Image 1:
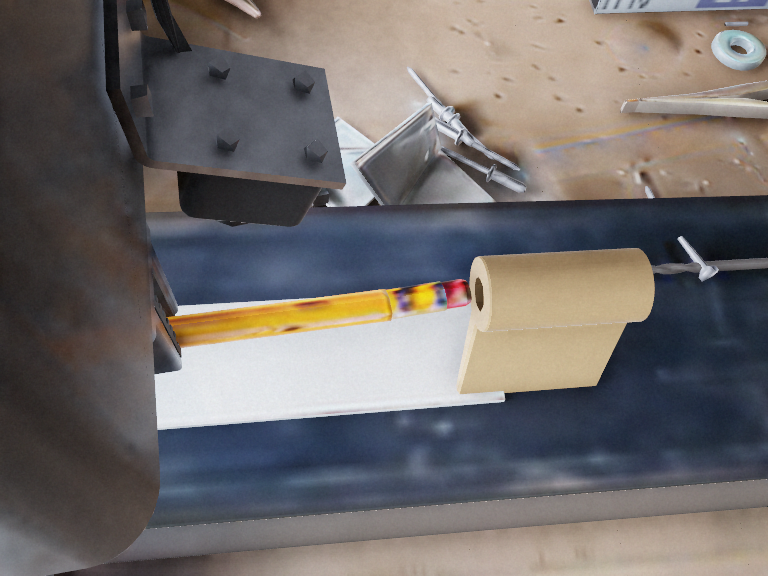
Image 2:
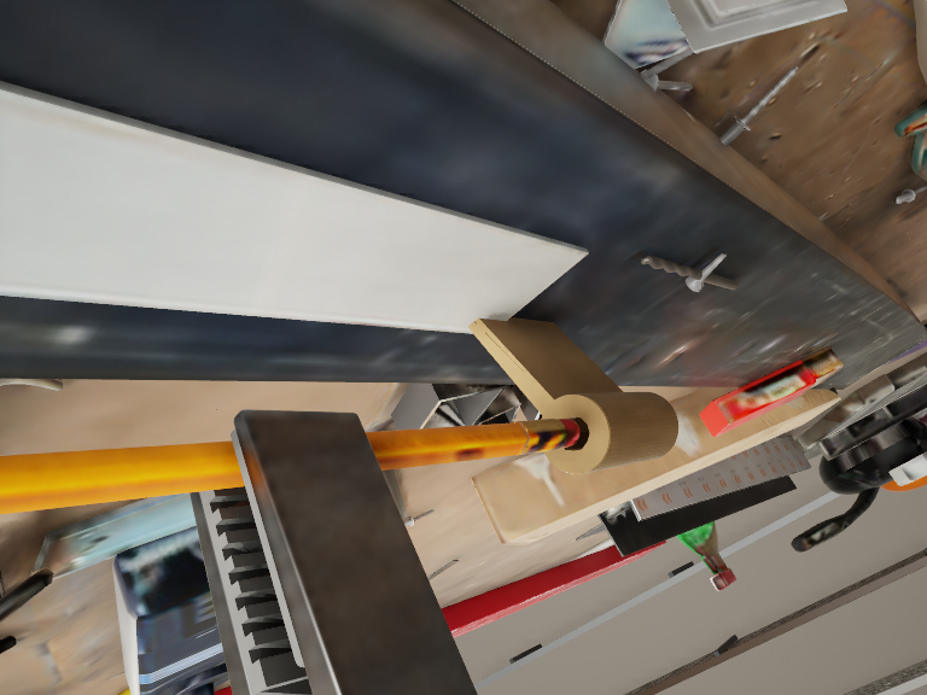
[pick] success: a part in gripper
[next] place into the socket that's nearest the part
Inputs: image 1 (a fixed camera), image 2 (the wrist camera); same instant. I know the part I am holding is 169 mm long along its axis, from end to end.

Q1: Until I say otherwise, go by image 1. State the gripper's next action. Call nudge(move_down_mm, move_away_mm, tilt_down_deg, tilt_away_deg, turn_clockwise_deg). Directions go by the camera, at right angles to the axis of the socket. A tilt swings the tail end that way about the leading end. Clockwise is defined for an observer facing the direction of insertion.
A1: nudge(0.8, -0.5, -5, 0, 0)
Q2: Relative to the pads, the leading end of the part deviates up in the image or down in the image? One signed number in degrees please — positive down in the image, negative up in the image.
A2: -1
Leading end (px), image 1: (468, 292)
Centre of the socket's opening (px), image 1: (479, 294)
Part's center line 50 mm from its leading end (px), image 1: (287, 317)
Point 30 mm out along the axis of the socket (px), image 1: (371, 300)
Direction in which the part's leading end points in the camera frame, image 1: [0.98, -0.14, 0.15]
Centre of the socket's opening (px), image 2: (573, 433)
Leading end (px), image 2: (570, 432)
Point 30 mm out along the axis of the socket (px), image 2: (510, 440)
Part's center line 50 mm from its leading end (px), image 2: (438, 445)
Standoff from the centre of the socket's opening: 2.8 mm
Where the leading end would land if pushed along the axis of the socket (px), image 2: (575, 431)
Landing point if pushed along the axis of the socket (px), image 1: (478, 291)
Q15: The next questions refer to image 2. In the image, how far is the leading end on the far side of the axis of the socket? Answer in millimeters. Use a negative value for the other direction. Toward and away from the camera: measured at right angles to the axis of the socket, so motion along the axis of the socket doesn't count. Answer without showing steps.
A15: -0.8
